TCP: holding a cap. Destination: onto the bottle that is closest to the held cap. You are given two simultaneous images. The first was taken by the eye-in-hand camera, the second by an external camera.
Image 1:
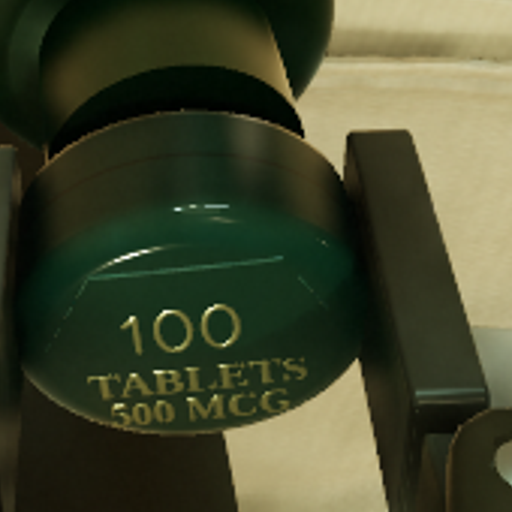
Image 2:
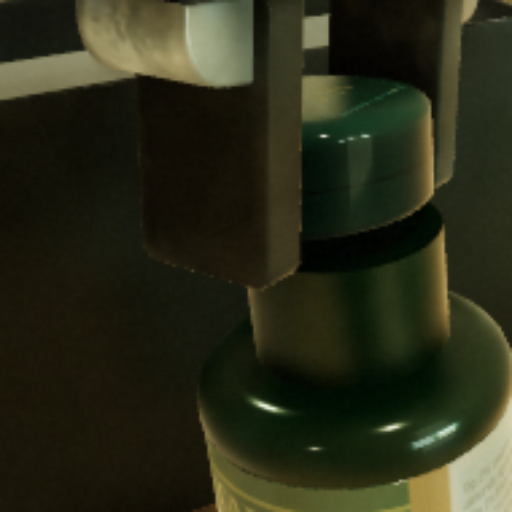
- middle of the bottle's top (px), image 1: [177, 164]
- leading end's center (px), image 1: [182, 225]
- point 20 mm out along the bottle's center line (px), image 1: [205, 305]
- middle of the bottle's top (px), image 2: [342, 227]
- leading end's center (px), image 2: [307, 198]
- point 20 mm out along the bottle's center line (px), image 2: [330, 101]
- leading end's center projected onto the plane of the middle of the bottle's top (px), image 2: [309, 221]
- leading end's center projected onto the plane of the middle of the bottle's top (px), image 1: [177, 200]

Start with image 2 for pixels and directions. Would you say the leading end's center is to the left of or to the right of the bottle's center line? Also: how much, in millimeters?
4.9 mm left

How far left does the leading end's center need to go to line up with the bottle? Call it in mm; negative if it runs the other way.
-4.9

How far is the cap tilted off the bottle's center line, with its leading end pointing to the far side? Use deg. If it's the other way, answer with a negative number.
-5

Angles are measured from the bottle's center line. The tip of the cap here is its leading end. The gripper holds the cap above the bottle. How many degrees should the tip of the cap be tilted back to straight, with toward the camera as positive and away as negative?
-5°

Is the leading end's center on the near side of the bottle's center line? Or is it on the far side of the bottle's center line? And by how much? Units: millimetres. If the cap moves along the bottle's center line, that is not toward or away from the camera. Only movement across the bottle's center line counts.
3.6 mm to the far side

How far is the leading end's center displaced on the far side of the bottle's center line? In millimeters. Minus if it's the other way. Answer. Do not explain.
3.6

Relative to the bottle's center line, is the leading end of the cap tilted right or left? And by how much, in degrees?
1° left
